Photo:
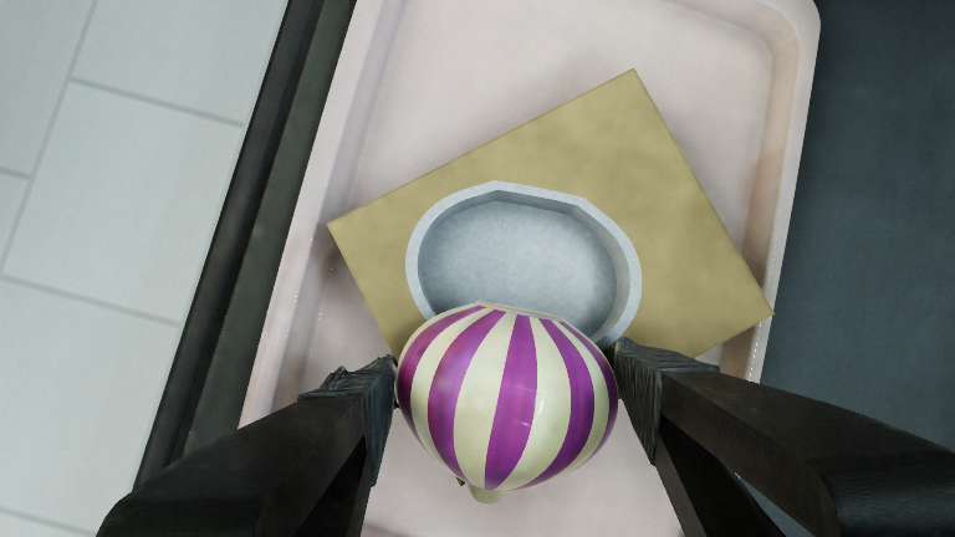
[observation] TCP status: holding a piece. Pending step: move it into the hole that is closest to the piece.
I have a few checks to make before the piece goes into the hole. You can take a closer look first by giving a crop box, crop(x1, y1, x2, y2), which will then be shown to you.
crop(220, 37, 720, 537)
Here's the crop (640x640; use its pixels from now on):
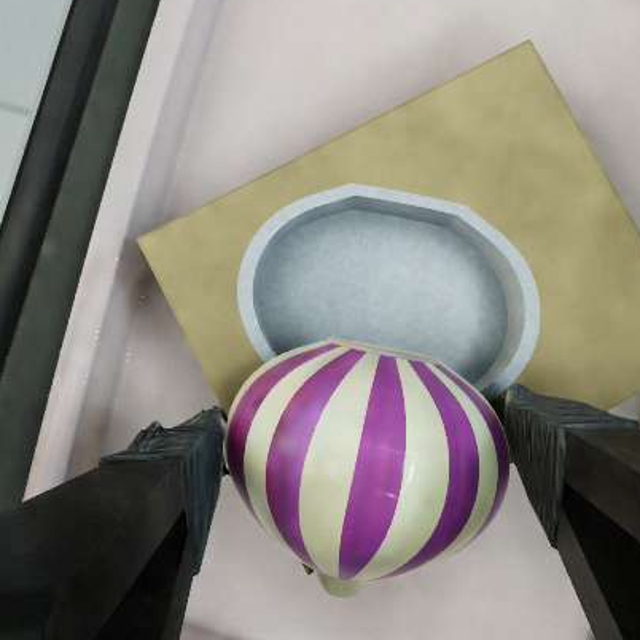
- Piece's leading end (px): [364, 451]
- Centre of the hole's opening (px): [388, 306]
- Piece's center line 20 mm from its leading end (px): [371, 475]
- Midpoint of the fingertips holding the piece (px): [364, 416]
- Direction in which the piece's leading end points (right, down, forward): [-0.02, 0.00, 1.00]
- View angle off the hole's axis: 7°
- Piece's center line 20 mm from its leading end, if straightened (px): [371, 464]
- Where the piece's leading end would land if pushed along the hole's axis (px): [363, 450]
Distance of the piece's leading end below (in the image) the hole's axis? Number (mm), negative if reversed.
29.9
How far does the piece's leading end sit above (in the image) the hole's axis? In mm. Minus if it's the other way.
-29.9
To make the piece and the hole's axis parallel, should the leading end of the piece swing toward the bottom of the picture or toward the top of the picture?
Down
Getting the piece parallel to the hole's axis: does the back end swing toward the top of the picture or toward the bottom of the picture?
Up
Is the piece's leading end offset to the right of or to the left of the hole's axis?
Left
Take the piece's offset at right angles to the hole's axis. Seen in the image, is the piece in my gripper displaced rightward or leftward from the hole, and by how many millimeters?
Leftward, 5.4 mm
